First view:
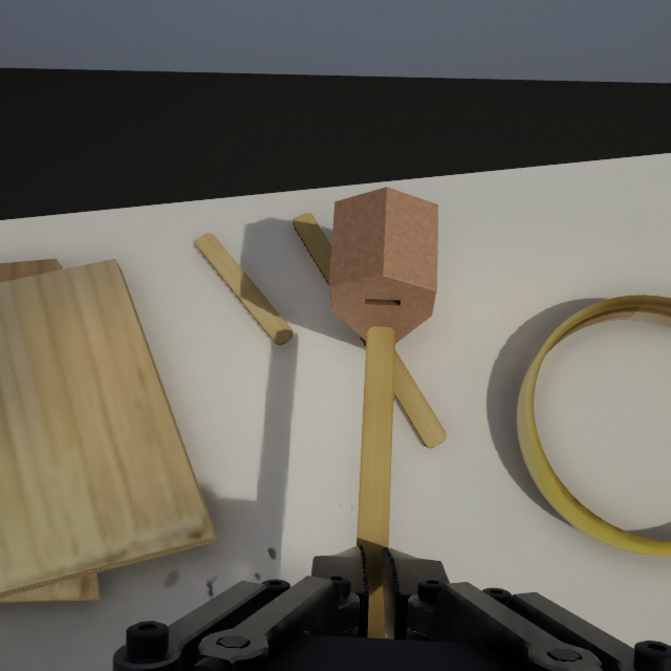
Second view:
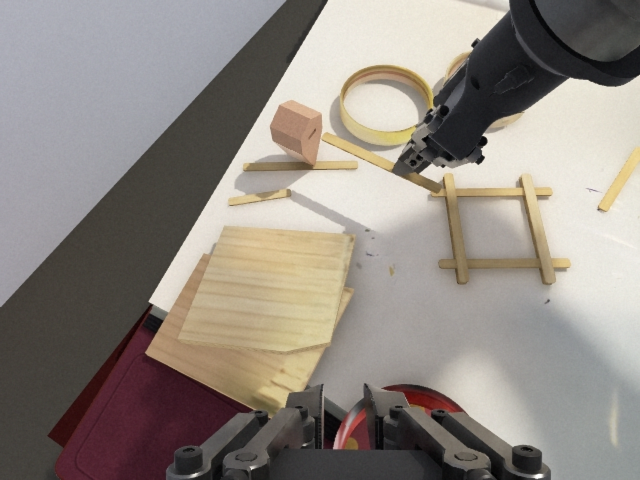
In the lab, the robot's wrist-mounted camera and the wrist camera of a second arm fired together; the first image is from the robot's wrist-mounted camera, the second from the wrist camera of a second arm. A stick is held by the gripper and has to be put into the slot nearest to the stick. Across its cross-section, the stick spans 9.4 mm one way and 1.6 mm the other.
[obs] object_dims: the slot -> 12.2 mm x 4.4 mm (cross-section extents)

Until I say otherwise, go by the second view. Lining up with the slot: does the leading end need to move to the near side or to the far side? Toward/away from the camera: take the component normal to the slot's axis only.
Far side
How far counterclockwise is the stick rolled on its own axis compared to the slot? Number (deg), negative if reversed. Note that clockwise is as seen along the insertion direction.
-2
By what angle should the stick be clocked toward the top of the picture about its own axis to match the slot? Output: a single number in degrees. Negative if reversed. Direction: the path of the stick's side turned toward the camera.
-2
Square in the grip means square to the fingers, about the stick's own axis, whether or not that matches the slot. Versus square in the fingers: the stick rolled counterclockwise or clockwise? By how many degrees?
1° counterclockwise
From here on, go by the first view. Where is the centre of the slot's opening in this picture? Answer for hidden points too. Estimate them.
x=382, y=302
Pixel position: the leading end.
x=381, y=327
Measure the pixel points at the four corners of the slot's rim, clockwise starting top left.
x=364, y=298, x=400, y=300, x=400, y=305, x=364, y=304
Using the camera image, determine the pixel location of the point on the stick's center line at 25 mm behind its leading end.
x=378, y=400
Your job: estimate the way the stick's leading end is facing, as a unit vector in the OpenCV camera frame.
[0.06, -0.93, 0.37]
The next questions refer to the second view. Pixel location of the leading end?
x=322, y=135
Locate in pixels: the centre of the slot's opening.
x=312, y=134
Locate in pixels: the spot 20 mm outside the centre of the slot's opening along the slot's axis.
x=331, y=143
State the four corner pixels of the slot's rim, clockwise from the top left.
x=315, y=128, x=315, y=131, x=308, y=140, x=308, y=137
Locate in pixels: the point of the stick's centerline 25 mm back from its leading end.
x=347, y=146
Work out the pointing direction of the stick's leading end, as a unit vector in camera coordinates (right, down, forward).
[-0.85, -0.45, 0.27]
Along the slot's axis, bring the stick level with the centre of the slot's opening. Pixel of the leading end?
x=311, y=130
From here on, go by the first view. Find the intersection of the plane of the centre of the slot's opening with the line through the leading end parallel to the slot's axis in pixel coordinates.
x=382, y=295
